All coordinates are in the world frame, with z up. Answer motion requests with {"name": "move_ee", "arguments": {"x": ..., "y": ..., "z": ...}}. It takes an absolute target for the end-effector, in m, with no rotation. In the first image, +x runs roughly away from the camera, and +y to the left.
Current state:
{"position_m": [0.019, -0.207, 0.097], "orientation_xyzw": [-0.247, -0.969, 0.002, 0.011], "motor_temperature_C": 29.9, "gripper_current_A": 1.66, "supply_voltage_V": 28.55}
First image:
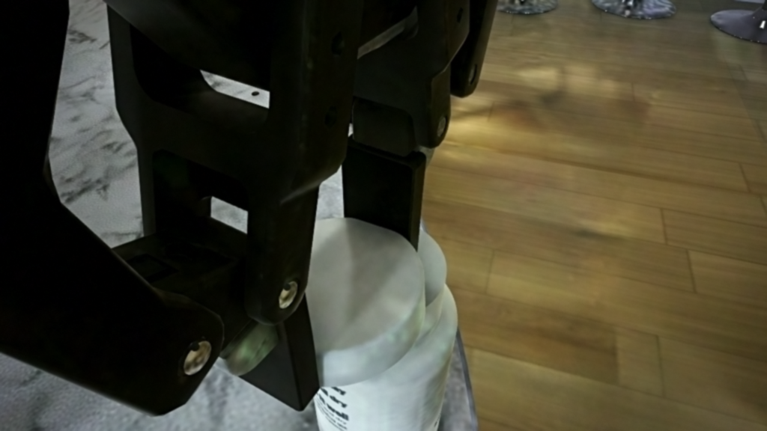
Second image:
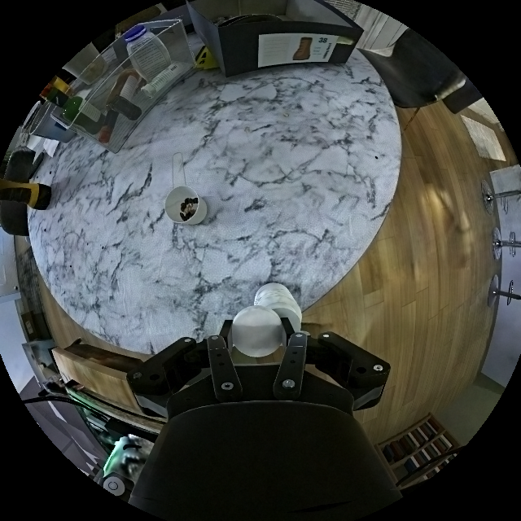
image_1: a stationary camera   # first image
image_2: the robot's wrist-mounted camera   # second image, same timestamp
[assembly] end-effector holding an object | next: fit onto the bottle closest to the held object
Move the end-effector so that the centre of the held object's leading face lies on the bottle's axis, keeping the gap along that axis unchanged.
{"name": "move_ee", "arguments": {"x": 0.037, "y": -0.218, "z": 0.097}}
